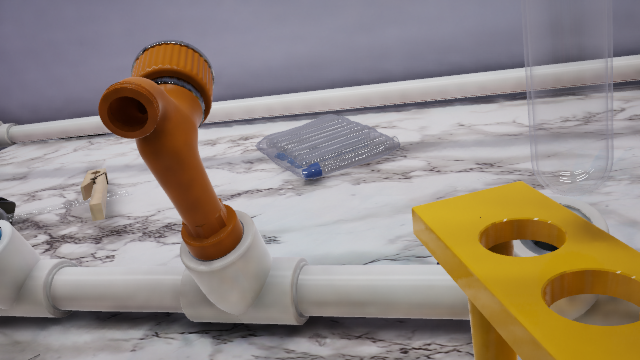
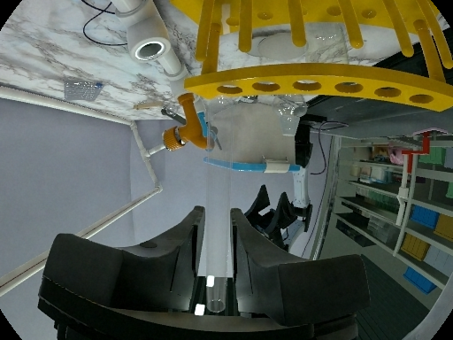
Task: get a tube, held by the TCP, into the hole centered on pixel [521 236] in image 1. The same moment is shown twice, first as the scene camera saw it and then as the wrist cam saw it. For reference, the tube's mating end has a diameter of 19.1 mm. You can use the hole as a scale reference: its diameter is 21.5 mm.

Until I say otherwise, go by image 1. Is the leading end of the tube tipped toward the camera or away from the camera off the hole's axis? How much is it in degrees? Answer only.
Away, 1°
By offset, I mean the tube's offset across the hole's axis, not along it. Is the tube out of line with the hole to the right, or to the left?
right
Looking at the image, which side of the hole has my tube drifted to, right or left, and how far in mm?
Right, 13.0 mm
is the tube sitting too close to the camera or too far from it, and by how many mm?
too far from the camera, 6.1 mm
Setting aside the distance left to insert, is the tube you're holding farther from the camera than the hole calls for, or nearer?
Farther
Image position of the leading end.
(572, 192)
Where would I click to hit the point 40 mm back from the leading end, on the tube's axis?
(566, 41)
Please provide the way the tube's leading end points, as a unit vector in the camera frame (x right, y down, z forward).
[0.19, 0.92, 0.36]
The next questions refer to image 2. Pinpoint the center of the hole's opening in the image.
(229, 90)
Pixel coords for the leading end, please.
(221, 95)
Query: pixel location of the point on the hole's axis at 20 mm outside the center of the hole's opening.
(228, 112)
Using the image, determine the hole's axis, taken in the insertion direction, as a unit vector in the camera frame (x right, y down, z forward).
[0.06, -0.99, -0.10]
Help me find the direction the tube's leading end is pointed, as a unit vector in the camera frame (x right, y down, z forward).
[0.04, -0.99, -0.11]
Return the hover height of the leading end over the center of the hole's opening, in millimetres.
9.5 mm
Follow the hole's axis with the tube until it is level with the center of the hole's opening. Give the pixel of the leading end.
(222, 84)
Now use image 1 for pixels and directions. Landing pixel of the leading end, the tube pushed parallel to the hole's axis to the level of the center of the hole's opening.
(573, 225)
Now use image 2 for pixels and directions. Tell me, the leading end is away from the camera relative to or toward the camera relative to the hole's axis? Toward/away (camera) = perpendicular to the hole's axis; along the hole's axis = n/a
Toward
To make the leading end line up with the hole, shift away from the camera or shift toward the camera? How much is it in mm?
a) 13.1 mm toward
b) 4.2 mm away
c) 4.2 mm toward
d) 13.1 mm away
d
